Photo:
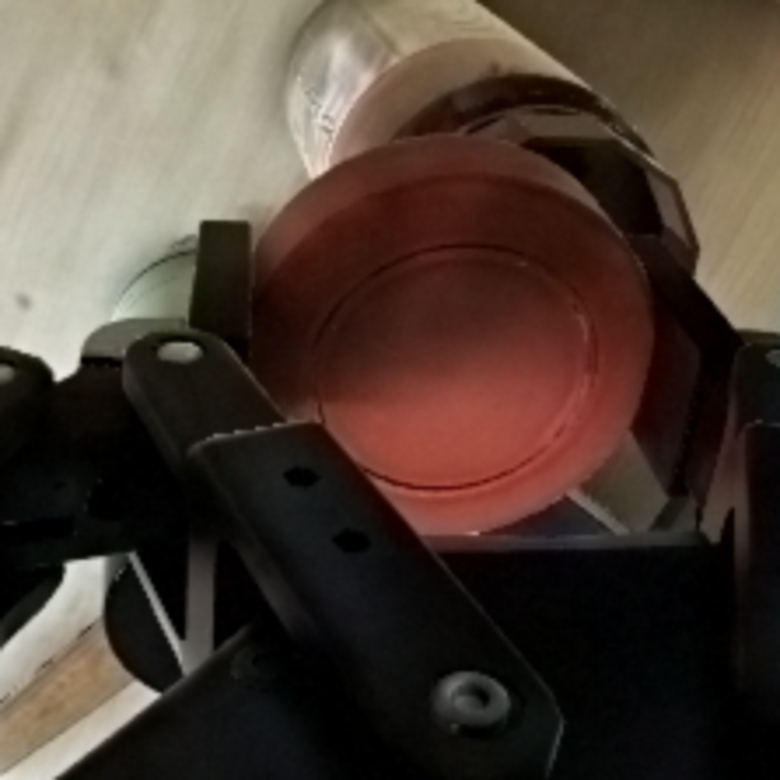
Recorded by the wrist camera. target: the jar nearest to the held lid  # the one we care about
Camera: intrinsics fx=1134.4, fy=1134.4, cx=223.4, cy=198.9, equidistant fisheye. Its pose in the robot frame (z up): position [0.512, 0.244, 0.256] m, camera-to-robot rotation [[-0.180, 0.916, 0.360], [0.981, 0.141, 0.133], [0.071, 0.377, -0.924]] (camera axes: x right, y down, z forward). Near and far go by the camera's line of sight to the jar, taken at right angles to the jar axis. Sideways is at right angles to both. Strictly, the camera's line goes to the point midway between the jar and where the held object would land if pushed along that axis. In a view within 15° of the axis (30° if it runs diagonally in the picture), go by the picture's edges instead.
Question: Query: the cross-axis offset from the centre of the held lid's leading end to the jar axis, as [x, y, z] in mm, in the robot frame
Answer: [-3.1, 20.6, 0.0]
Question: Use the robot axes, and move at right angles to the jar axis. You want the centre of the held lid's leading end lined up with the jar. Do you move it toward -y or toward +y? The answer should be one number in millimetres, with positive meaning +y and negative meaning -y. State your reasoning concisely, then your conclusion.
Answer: Move to the right ≈ 17.0 mm, along [-0.69, 0.72, 0.00]
Move away from the viewer ≈ 12.1 mm, along [0.72, 0.69, 0.00]
y: 17.0 × 0.72 + 12.1 × 0.69 = 20.6 mm
Final answer: 20.6
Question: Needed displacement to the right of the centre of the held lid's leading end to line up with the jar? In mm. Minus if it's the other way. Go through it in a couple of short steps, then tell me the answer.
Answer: Leading end at [435, 320], jar at [554, 288]
Gap along the axis ≈ 9.1 mm
Pushed straight on, it lands at [420, 291]
Its miss has a component of 114.8 px to the left
Scale that way ≈ 6.77 px/mm
Offset = 114.8 / 6.77 = 17.0 mm
Final answer: 17.0
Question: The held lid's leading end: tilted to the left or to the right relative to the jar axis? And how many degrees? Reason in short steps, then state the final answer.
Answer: Leading end at [435, 320]
10 mm back along its center line: [447, 358]
If it were straight, that would be at [453, 356]
The difference has a component of 6.0 px to the left
At about 7.64 px/mm, that's 6.0 / 7.64 = 0.8 mm
Its back end leans asin(0.8 / 10) = 5° that way, so its leading end points to the right
Final answer: Right, 5 degrees
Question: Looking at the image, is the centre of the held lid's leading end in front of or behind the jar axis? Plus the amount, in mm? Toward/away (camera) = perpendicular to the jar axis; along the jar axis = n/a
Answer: In front, 12.1 mm
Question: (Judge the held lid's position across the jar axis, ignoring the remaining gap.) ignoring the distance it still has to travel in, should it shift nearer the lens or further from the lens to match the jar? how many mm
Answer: further from the lens, 12.1 mm
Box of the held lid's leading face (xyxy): [236, 133, 623, 478]
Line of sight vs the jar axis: 34 degrees
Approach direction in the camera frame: [-0.07, -0.38, 0.92]
